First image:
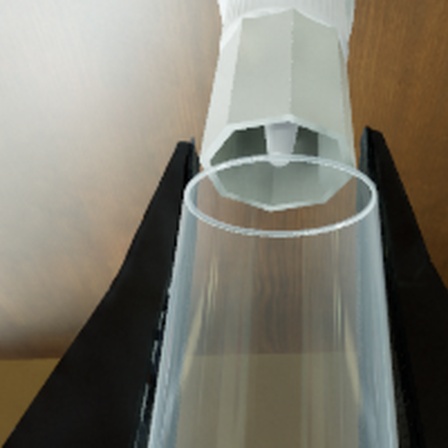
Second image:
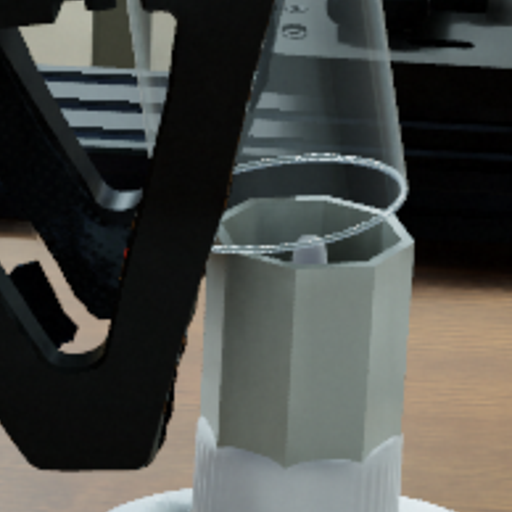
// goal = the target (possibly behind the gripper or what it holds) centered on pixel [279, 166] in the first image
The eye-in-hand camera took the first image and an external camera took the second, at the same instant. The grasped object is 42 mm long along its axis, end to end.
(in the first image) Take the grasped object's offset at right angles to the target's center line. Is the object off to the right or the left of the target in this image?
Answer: The right

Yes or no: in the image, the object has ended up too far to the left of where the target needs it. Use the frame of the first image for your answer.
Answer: No

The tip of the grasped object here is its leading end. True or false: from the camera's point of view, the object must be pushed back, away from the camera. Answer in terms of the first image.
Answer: False

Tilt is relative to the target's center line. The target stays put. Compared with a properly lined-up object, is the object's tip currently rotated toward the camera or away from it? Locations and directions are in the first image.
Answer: The tip is rotated 10° toward the camera.
